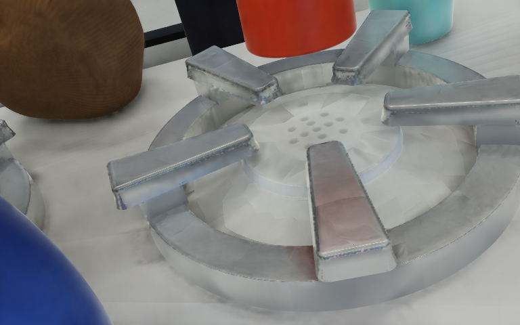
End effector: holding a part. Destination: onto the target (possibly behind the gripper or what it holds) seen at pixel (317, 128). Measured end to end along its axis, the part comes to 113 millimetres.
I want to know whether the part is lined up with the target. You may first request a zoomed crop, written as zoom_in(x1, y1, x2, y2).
zoom_in(170, 20, 380, 230)
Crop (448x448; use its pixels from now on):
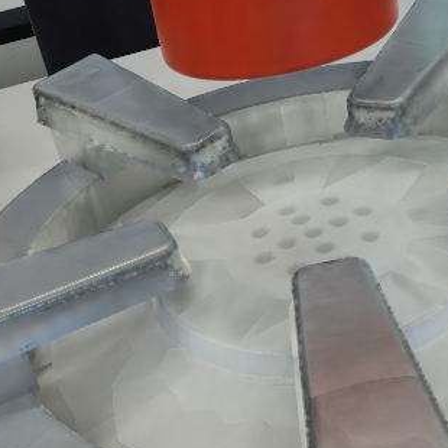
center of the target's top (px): (314, 230)
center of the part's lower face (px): (280, 39)
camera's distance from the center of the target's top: 17.8 cm
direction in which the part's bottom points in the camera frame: [0.20, 0.85, 0.49]
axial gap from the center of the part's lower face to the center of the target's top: 31 mm
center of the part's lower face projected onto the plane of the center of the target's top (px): (309, 214)
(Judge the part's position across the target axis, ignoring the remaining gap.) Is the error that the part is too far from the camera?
Yes
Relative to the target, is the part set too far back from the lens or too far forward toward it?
Too far back from the lens, 5 mm.
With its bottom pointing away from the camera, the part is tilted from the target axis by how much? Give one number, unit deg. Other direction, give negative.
-6
